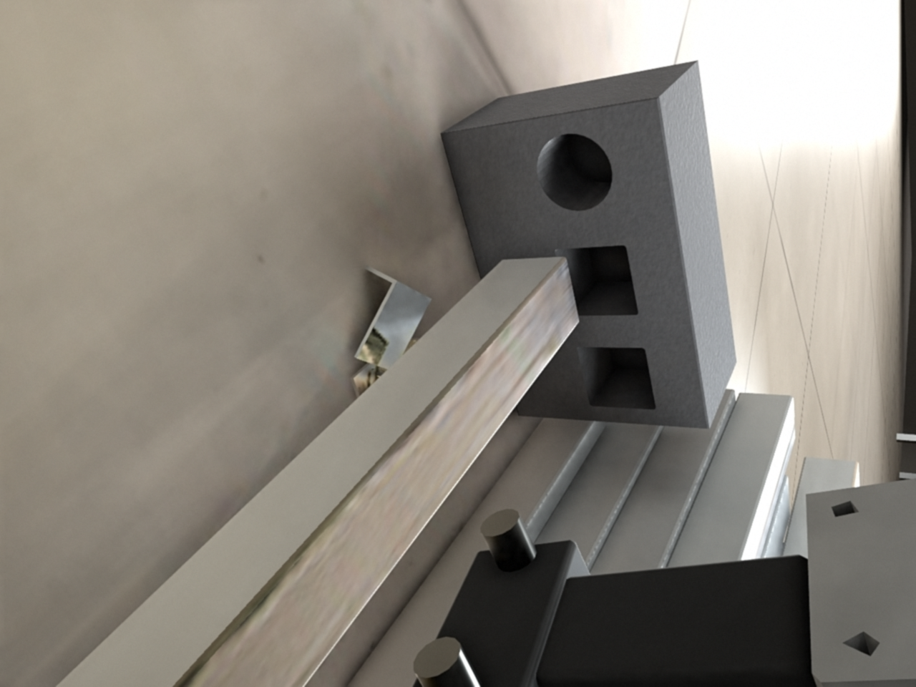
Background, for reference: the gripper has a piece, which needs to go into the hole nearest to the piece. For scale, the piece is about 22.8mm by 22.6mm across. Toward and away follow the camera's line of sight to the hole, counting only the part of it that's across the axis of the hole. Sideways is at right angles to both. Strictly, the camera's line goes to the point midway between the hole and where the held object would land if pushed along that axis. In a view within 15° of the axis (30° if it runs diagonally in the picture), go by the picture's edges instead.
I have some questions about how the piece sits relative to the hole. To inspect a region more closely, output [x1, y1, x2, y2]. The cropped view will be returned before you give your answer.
[440, 150, 710, 420]
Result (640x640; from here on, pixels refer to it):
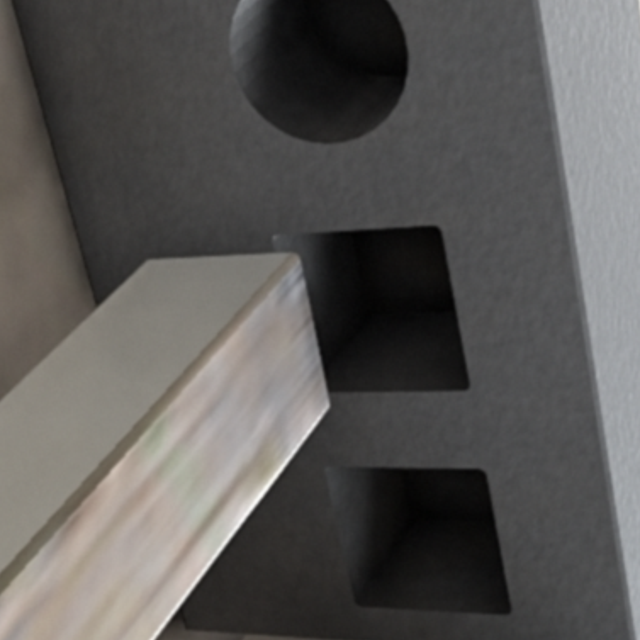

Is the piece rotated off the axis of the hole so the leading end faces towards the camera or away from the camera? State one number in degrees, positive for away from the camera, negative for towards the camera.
1.2

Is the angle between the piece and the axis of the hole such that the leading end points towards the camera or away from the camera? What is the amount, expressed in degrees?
Away, 1.2°

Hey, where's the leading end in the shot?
[236, 334]

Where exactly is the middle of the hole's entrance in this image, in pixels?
[370, 312]

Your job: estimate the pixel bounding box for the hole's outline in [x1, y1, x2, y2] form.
[270, 224, 471, 392]

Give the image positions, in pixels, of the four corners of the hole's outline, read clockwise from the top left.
[270, 235], [440, 224], [471, 391], [306, 392]

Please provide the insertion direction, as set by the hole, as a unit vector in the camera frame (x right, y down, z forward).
[0.47, -0.50, 0.73]

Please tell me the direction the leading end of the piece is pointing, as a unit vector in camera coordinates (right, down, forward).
[0.47, -0.48, 0.74]

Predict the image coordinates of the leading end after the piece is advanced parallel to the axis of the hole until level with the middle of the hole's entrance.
[299, 262]

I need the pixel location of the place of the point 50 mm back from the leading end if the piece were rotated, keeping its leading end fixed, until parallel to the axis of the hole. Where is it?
[63, 531]
